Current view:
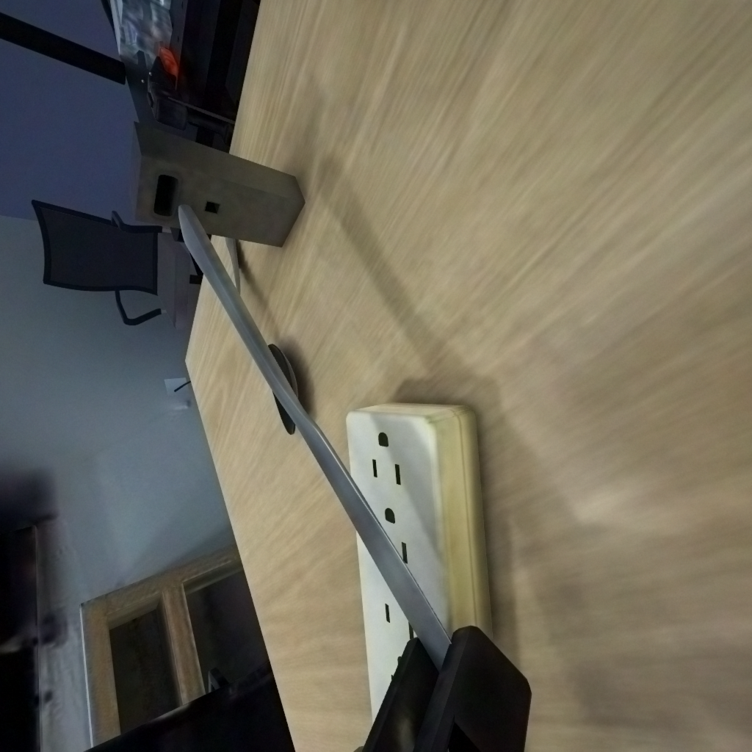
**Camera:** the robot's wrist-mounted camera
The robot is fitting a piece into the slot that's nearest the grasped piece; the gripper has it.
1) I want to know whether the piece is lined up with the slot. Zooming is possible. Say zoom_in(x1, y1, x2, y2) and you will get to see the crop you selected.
zoom_in(10, 100, 280, 370)
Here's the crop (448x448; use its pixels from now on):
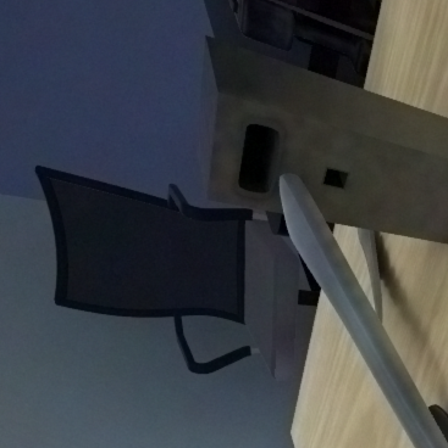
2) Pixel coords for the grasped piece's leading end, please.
(285, 191)
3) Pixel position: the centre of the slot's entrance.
(259, 160)
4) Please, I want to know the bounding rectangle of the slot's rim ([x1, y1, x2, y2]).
[237, 121, 283, 195]
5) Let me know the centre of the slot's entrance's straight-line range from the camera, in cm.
21.5 cm
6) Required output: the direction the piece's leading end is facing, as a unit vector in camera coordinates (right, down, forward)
[-0.54, -0.78, 0.32]
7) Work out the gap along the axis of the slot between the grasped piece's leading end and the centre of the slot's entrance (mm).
17.0 mm
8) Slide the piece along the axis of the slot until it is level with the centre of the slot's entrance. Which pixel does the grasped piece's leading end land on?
(274, 148)
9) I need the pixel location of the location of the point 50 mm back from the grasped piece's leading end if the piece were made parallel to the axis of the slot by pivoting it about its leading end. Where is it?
(322, 336)
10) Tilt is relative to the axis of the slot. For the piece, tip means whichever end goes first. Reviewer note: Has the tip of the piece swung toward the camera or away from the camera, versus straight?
The tip has swung 7.5° away from the camera.
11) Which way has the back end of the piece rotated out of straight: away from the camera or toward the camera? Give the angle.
Toward the camera, 7.5°
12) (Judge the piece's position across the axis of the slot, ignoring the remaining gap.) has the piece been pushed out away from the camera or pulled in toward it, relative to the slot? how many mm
pulled in toward the camera, 4.3 mm
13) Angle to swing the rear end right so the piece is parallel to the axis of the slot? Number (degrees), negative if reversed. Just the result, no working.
-10.1
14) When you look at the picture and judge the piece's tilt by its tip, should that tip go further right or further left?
The tip should go further right.
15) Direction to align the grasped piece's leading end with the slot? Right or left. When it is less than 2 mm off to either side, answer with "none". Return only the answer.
Left
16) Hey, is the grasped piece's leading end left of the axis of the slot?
No
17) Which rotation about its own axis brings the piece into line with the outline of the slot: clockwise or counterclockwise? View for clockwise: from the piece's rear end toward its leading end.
Clockwise
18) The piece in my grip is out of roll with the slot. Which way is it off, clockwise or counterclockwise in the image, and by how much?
Counterclockwise, by 12.6°.
